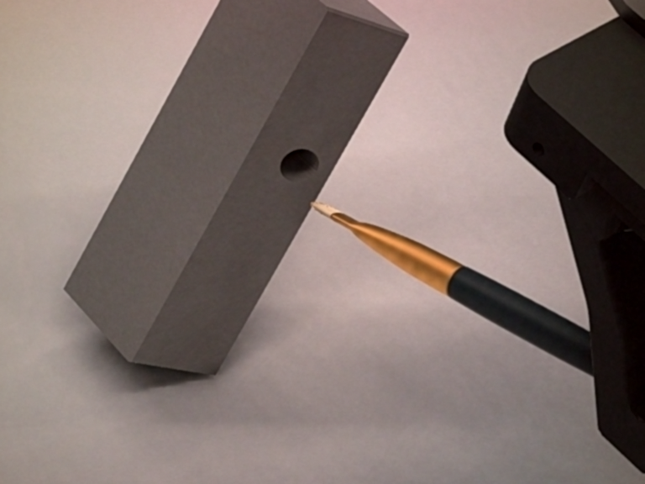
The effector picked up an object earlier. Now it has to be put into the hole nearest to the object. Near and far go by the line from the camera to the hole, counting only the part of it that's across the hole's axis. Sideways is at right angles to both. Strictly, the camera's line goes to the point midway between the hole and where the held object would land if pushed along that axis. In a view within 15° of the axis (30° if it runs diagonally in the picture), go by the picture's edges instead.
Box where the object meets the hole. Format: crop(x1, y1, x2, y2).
crop(210, 80, 440, 310)
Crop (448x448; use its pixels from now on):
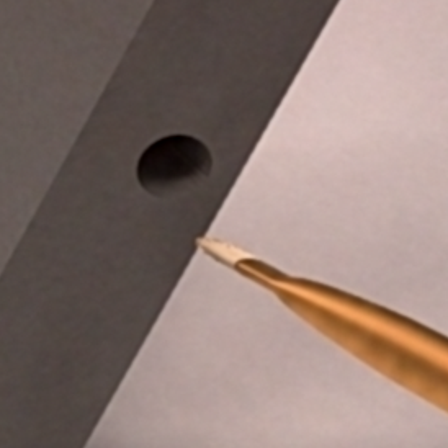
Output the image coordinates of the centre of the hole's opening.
(174, 166)
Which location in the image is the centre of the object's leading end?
(199, 239)
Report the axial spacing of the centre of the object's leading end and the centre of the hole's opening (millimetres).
11 mm
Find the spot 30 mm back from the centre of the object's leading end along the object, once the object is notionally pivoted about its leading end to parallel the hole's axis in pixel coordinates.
(352, 382)
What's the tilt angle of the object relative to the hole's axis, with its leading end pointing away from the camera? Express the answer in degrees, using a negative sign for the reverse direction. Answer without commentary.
-5
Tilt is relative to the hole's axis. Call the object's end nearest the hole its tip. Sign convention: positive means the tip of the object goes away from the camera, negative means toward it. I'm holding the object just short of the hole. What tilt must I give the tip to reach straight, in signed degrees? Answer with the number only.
5
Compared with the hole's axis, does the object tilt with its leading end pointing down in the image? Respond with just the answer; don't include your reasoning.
Yes
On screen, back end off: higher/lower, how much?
Higher, 12°
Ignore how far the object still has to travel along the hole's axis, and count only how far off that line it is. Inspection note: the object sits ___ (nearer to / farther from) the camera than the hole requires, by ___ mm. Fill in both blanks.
Nearer to, 1 mm
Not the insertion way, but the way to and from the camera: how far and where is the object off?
1 mm too close to the camera
